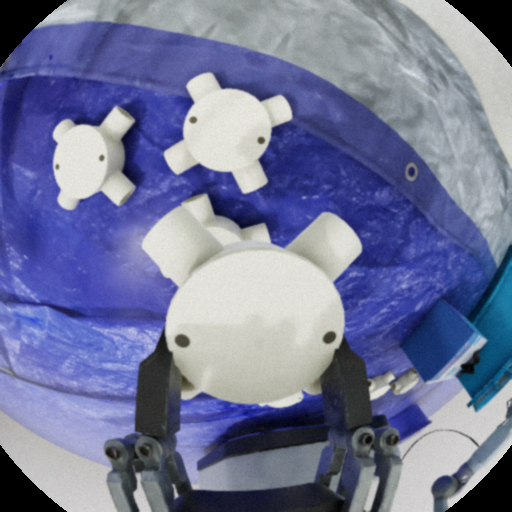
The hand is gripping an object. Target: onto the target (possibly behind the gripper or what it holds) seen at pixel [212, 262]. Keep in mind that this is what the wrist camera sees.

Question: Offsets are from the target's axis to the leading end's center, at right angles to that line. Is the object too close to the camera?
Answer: Yes.
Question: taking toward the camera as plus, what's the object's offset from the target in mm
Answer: +21.5 mm
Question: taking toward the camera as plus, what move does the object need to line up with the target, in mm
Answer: -21.5 mm
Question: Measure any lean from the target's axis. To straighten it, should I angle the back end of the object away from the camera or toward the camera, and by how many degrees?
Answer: Away from the camera, 18 degrees
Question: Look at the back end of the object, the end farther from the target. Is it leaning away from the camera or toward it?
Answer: Toward it
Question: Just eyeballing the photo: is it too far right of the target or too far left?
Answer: It's too far right.
